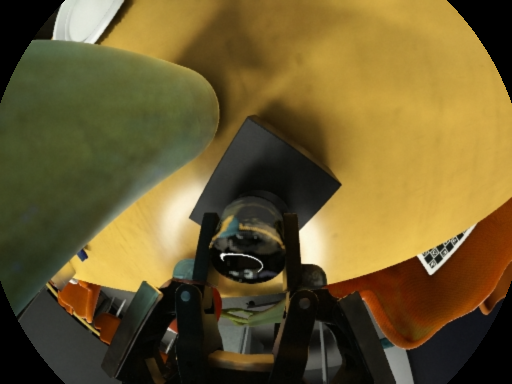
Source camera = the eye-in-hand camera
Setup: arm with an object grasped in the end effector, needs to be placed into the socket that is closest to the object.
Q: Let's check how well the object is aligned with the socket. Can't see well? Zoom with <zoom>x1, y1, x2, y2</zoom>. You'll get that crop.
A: <zoom>200, 170, 320, 290</zoom>
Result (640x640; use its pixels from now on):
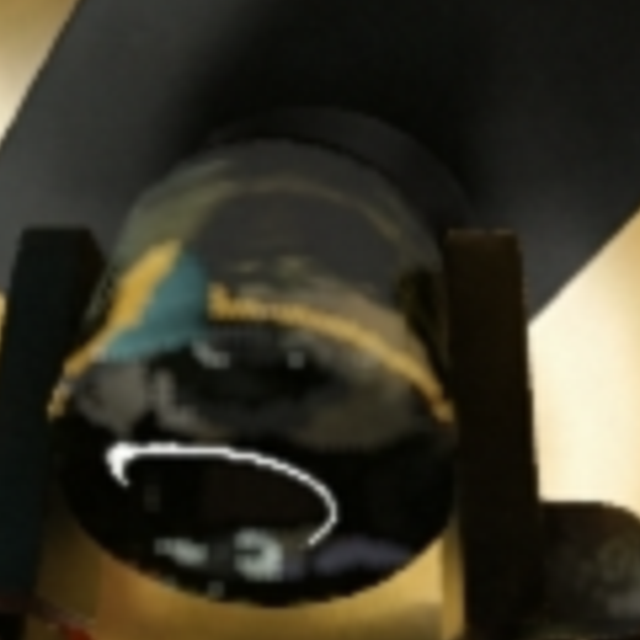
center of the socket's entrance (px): (316, 254)
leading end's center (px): (279, 275)
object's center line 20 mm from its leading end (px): (266, 391)
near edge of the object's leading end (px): (307, 136)
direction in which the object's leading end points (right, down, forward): [0.05, -0.44, 0.90]
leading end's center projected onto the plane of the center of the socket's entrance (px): (284, 252)
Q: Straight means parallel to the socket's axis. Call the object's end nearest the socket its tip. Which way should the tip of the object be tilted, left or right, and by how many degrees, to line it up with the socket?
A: Right, 4 degrees
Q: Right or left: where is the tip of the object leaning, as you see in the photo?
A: left
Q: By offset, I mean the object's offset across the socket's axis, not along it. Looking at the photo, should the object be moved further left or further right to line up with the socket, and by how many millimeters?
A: Further right, 3.7 mm
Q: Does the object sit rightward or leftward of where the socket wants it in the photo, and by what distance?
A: Leftward, 3.7 mm
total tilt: 4 degrees
